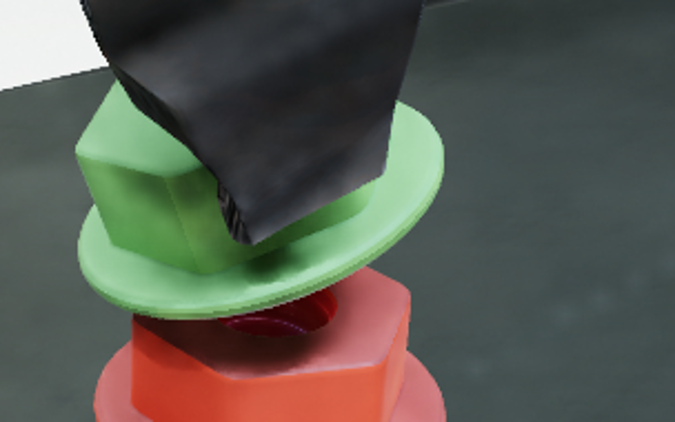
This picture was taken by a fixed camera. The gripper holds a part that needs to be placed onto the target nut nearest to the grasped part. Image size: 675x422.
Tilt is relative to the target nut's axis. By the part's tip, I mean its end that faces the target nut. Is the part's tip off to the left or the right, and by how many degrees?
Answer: The right, 20°
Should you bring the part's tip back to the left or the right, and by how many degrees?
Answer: The left, 20°
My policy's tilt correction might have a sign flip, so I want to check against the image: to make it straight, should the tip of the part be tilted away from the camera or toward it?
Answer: The tip should be tilted toward the camera.
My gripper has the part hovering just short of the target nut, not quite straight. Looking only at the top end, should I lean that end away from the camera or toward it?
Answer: Away from the camera.
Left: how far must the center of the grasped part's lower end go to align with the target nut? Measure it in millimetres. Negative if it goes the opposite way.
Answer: -1.8
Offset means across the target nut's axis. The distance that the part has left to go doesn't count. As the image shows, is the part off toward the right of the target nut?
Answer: No
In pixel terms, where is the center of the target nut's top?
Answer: (272, 300)
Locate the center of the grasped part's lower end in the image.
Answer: (258, 210)
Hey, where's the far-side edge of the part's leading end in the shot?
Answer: (260, 121)
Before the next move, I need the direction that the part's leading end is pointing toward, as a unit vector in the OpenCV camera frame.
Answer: [0.37, 0.79, 0.49]
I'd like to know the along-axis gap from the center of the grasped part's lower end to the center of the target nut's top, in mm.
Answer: 9.8 mm
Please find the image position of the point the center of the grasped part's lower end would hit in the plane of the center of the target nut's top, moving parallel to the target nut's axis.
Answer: (253, 300)
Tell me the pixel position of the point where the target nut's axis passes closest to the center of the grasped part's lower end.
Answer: (278, 210)
